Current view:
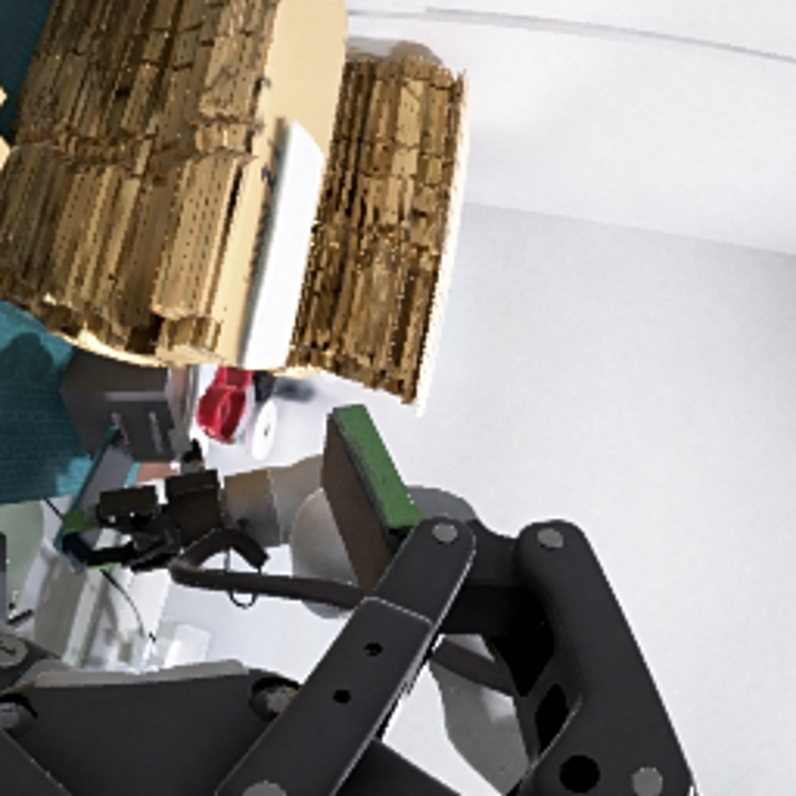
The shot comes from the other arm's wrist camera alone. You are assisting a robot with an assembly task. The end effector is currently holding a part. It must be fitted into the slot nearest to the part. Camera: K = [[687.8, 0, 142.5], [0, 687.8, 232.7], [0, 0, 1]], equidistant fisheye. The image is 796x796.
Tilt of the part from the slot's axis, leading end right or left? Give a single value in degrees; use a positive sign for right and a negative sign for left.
+13
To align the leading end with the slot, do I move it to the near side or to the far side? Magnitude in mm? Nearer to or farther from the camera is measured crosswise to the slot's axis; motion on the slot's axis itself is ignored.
Hard to tell from this view: probably between 13.0 mm to the near side and 15.0 mm to the far side. A closer look or another angle would help.
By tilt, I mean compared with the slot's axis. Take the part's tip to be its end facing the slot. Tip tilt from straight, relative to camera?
5° toward the camera.
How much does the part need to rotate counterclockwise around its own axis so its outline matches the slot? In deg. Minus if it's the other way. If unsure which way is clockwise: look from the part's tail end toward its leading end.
-2
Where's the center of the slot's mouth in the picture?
[122, 433]
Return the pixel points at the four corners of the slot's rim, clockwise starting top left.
[110, 412], [119, 412], [133, 452], [125, 452]
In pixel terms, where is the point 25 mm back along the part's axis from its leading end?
[115, 458]
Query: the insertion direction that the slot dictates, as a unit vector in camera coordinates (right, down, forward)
[0.13, -0.62, 0.78]
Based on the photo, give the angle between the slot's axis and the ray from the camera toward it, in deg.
56
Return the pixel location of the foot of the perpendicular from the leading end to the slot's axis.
[121, 440]
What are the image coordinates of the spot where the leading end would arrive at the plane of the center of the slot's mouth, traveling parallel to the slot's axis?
[125, 434]
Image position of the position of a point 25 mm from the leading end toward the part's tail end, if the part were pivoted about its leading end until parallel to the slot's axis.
[120, 459]
